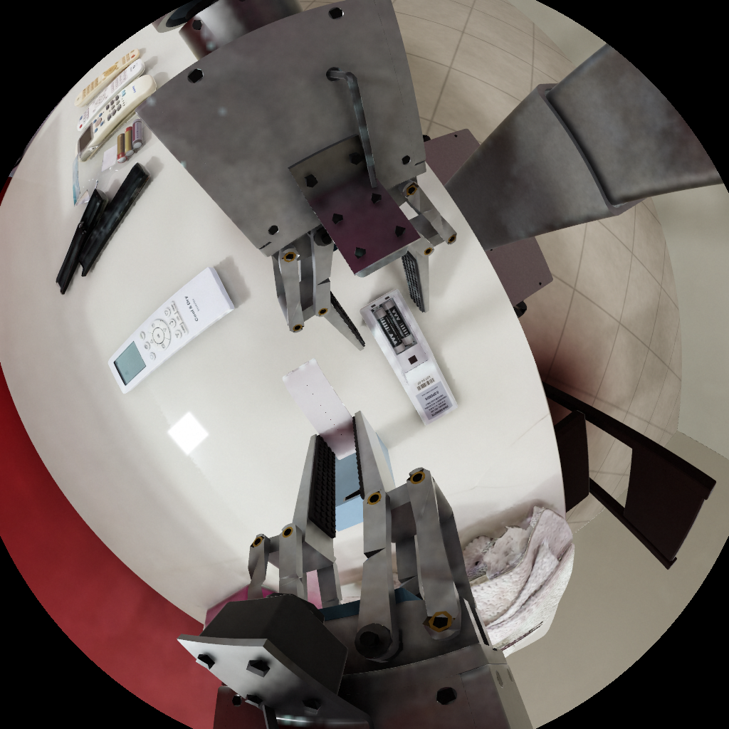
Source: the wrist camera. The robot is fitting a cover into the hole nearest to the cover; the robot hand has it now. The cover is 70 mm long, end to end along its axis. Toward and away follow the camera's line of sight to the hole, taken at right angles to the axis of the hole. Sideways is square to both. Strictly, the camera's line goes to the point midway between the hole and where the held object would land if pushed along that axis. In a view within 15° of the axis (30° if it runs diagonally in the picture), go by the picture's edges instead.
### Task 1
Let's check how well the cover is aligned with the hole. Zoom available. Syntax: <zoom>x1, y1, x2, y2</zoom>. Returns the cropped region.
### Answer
<zoom>280, 350, 490, 560</zoom>
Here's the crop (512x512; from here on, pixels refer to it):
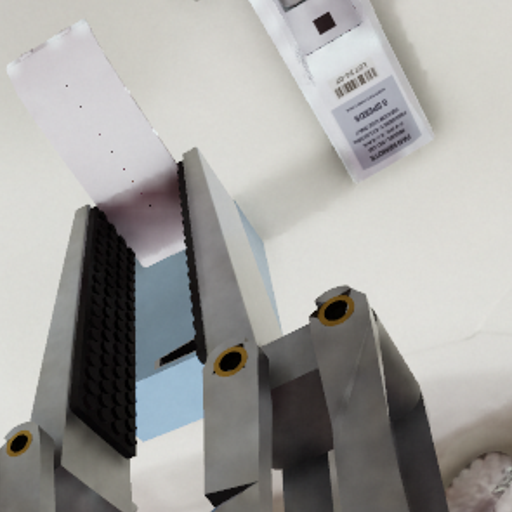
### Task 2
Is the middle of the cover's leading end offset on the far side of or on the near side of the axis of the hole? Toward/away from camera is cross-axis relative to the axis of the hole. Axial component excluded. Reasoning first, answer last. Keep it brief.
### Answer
Leading end at [182, 247], hole at [196, 344]
Gap along the axis ≈ 39.2 mm
Pushed straight in, it lands at [250, 336]
Its miss has a component of 26.5 px to the near side
Scale that way ≈ 1.76 px/mm
Offset = 26.5 / 1.76 = 15.1 mm
Answer: Near side
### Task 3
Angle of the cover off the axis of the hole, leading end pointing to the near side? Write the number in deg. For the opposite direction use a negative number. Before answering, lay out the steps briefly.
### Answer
If it were straight, the cover would be seen about 63° from end-on
It's seen about 62° from end-on
Its back end leans 63 - 62 = 1° to the near side, so its leading end points to the far side
Answer: -1
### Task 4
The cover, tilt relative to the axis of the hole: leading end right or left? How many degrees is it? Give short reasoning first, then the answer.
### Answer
Leading end at [182, 247]
50 mm back along its center line: [84, 106]
If it were straight, that would be at [82, 107]
The difference has a component of 2.1 px right
At about 3.8 px/mm, that's 2.1 / 3.8 = 0.6 mm
Its back end leans asin(0.6 / 50) = 1° that way, so its leading end points left
Answer: Left, 1°
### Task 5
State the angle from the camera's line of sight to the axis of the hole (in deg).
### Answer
56°
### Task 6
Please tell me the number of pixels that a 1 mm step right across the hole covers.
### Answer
3.0
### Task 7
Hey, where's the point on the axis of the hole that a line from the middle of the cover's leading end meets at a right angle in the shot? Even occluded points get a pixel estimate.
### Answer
[128, 260]
